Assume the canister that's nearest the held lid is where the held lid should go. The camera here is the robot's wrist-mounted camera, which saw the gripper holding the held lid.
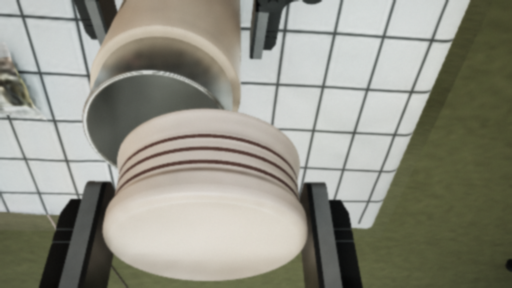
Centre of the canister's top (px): (158, 133)
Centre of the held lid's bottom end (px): (210, 168)
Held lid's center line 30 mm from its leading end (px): (207, 245)
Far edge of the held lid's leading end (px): (199, 211)
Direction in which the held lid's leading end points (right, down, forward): [-0.03, -0.79, 0.61]
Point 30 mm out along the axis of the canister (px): (145, 191)
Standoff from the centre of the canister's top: 16.8 mm
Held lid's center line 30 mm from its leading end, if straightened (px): (205, 237)
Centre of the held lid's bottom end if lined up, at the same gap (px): (151, 164)
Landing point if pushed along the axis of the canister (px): (212, 137)

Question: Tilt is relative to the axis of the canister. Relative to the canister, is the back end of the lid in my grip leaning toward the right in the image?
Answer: Yes

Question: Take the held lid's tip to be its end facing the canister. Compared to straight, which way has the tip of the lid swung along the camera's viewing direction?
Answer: Toward the camera

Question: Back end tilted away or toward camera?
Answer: away
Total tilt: 10°
